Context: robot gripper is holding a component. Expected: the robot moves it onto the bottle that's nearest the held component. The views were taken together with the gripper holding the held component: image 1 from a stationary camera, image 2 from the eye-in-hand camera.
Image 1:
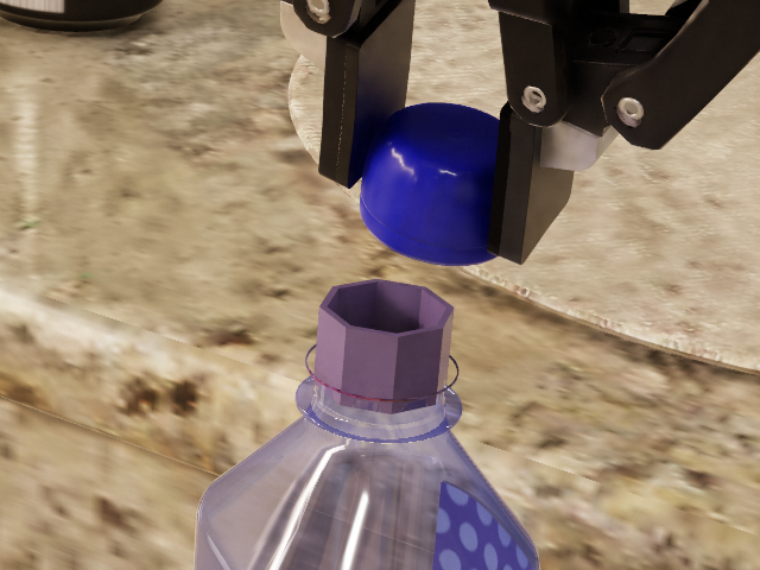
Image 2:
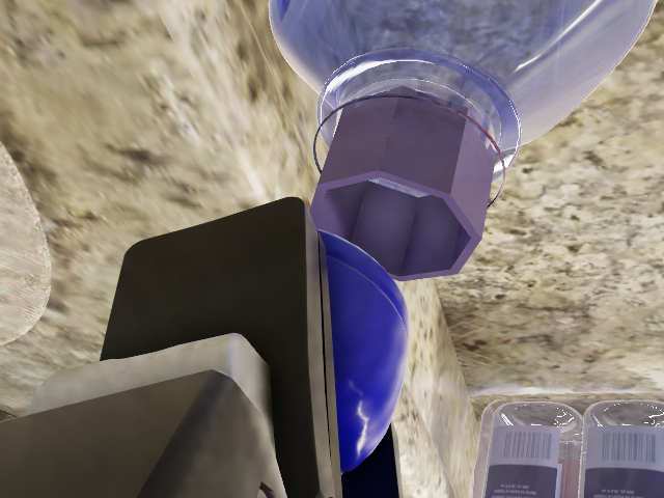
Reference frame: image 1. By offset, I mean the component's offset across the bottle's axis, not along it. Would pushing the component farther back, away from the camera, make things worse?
Yes
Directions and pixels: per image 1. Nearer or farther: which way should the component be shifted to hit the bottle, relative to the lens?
Nearer
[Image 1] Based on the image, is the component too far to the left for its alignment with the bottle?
No
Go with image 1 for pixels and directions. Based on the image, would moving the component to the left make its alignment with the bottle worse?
No
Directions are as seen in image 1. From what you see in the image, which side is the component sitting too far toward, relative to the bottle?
The right
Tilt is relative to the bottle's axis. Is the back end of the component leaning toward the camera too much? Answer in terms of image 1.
Yes
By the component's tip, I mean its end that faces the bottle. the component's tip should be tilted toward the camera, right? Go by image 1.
yes
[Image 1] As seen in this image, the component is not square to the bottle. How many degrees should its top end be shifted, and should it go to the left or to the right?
5.8 degrees, to the left
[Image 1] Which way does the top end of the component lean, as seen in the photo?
Right
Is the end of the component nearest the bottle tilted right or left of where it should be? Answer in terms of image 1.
left
